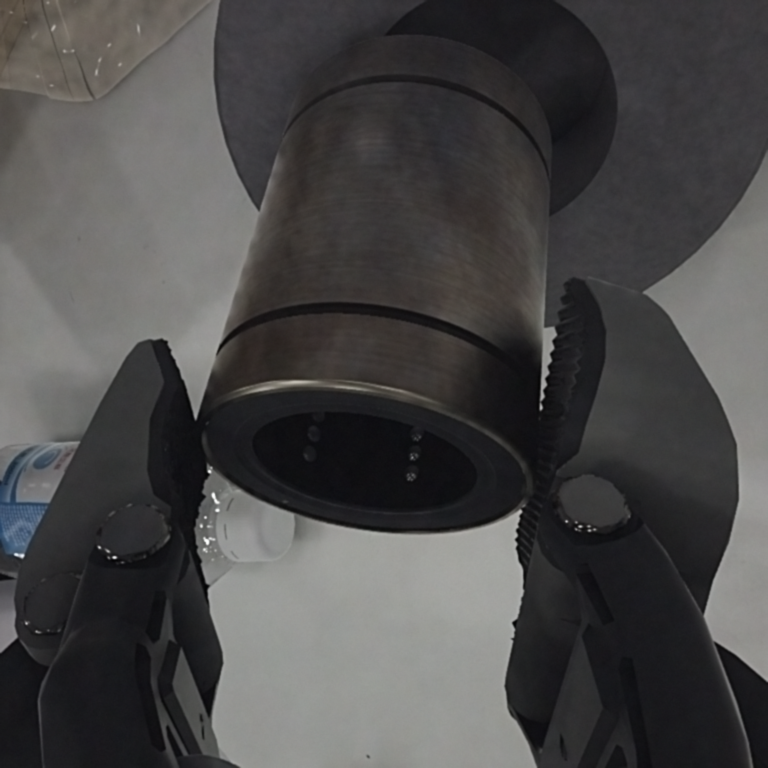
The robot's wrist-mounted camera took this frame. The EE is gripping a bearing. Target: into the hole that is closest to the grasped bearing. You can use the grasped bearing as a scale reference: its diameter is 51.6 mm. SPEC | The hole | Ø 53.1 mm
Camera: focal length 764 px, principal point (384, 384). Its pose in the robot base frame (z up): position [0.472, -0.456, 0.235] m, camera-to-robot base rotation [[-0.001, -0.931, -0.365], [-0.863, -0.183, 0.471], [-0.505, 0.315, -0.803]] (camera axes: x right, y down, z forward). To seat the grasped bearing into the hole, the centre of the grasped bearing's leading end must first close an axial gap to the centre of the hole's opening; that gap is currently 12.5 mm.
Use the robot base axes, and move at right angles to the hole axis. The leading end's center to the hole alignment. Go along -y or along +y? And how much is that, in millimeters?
11.4 mm -y
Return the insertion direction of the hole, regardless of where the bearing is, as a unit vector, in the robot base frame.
[0.39, 0.34, -0.86]
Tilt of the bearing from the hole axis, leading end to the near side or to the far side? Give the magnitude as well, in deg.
15 degrees to the near side
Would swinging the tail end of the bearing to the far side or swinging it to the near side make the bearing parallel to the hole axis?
near side
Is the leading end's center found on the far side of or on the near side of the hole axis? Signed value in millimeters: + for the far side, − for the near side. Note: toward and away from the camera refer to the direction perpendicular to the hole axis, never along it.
1.9
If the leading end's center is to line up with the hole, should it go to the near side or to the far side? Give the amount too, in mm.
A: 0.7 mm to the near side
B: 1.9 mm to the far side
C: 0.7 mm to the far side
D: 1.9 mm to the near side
D
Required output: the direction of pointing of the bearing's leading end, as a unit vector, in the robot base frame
[0.61, 0.27, -0.75]
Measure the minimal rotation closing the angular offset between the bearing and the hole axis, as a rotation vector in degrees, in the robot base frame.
[1, 13, 6]
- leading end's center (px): (418, 151)
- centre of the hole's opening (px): (483, 123)
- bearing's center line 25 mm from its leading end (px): (401, 247)
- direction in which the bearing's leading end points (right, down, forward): [0.14, -0.85, 0.50]
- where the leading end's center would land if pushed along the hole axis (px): (424, 122)
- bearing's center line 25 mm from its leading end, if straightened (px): (401, 220)
